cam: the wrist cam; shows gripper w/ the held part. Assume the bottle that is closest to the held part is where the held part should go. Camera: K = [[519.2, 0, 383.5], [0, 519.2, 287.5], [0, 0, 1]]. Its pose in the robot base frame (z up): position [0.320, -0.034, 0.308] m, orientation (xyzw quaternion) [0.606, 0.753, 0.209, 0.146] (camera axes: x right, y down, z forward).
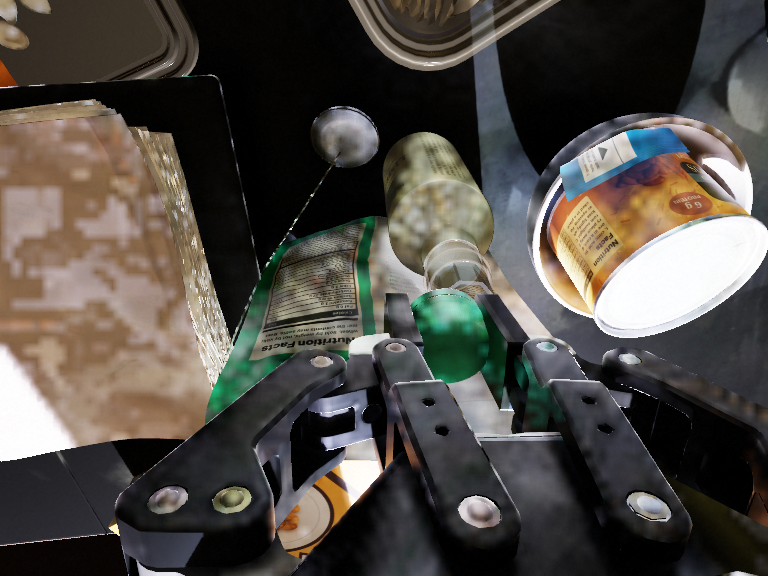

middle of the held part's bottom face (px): (441, 319)
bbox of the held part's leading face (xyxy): [403, 288, 479, 348]
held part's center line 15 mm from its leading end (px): (449, 349)
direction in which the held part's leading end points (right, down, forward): [-0.06, -0.56, 0.83]
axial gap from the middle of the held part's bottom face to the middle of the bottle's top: 9.5 mm
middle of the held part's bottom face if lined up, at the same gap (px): (471, 320)
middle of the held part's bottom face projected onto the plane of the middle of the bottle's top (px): (438, 304)
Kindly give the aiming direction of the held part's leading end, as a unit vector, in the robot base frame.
[-0.07, -0.05, -1.00]
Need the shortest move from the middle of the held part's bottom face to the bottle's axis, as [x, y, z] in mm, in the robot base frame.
[-1.5, 9.8, 0.0]
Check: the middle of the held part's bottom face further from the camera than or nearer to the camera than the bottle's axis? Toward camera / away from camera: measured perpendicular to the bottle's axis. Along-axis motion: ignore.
nearer
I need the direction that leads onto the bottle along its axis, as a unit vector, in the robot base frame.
[0.00, 0.00, -1.00]
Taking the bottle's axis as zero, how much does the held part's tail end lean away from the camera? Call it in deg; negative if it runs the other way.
5
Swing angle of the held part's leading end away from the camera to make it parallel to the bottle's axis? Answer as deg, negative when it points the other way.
5
